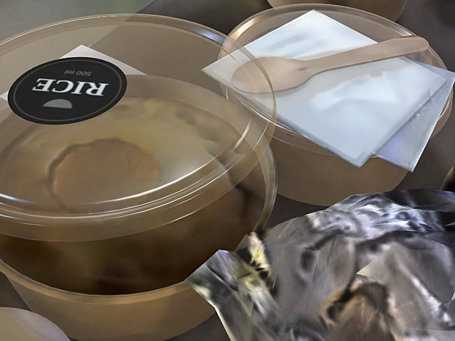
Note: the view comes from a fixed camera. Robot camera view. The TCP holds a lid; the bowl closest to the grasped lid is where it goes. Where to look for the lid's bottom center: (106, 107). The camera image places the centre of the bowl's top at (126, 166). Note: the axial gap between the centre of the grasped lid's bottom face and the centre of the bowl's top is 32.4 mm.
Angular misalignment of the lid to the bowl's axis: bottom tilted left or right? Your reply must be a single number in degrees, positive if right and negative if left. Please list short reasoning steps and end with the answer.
Bottom at (106, 107)
10 mm back along its center line: (102, 89)
If it were straight, that would be at (103, 89)
The difference has a component of 1.5 px left
At about 2.43 px/mm, that's 1.5 / 2.43 = 0.6 mm
Its top leans asin(0.6 / 10) = 3° that way, so its bottom points right
Final answer: 3

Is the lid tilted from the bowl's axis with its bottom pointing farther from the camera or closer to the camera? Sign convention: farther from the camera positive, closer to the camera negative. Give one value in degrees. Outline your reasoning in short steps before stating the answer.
If it were straight, the lid would be seen about 50° from end-on
It's seen about 54° from end-on
Its top leans 54 - 50 = 4° farther from the camera, so its bottom points closer to the camera
Final answer: -4

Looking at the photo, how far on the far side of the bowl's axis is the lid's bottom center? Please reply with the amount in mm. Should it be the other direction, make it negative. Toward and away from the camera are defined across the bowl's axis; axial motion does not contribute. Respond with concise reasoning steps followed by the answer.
Bottom at (106, 107), bowl at (126, 166)
Gap along the axis ≈ 32.4 mm
Pushed straight on, it lands at (113, 159)
Its miss has a component of 8.4 px farther from the camera
Scale that way ≈ 1.5 px/mm
Offset = 8.4 / 1.5 = 5.6 mm
Final answer: 5.6

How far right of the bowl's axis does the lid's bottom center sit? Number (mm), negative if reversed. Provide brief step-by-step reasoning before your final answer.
Bottom at (106, 107), bowl at (126, 166)
Gap along the axis ≈ 32.4 mm
Pushed straight on, it lands at (113, 159)
Its miss has a component of 12.3 px left
Scale that way ≈ 2.15 px/mm
Offset = 12.3 / 2.15 = 5.7 mm
Final answer: -5.7

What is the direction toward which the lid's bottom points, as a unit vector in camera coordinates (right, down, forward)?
[-0.02, 0.72, 0.69]
